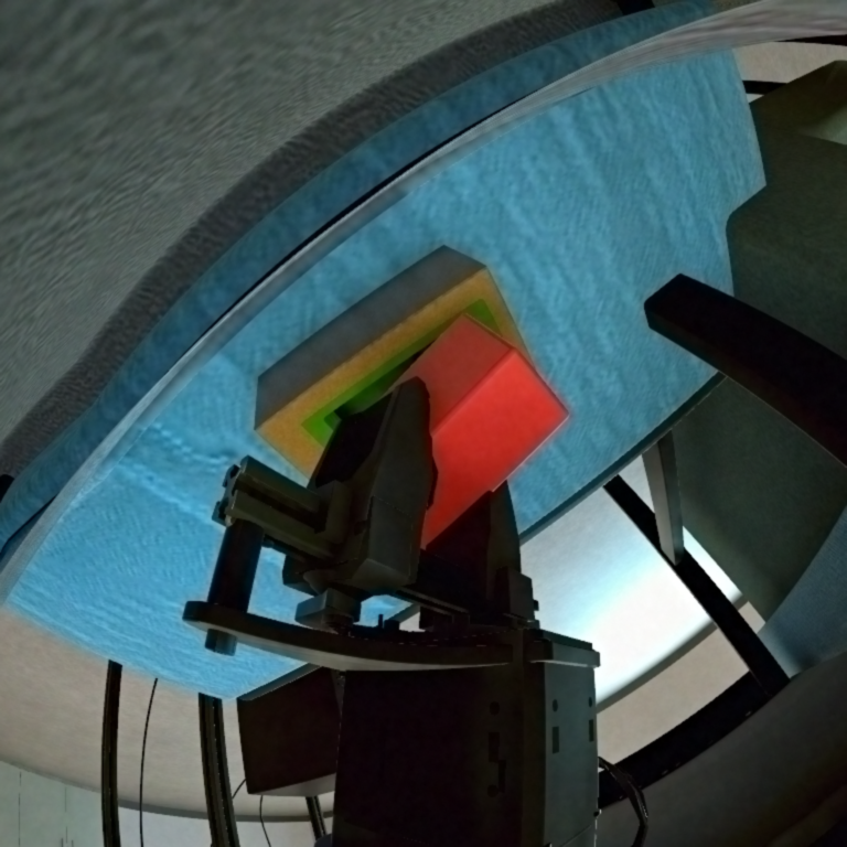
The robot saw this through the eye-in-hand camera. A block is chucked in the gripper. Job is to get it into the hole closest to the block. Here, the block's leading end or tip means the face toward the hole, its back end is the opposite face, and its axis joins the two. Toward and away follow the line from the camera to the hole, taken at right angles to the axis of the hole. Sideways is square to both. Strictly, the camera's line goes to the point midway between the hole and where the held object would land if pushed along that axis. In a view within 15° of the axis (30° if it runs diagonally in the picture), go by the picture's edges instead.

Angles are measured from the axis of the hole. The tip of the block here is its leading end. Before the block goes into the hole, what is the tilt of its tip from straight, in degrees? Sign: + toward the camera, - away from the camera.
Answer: -2°

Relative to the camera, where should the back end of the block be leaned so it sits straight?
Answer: Away from the camera

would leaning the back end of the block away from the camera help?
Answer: yes

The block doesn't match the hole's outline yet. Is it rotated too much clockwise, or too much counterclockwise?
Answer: It's rotated too much counterclockwise.

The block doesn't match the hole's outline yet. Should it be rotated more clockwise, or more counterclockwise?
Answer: It should be rotated more clockwise.

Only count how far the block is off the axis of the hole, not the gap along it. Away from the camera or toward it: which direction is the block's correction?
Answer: Away from the camera.

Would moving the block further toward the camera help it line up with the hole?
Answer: No

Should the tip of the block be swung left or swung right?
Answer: It should be swung right.

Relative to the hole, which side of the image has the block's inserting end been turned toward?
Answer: Left
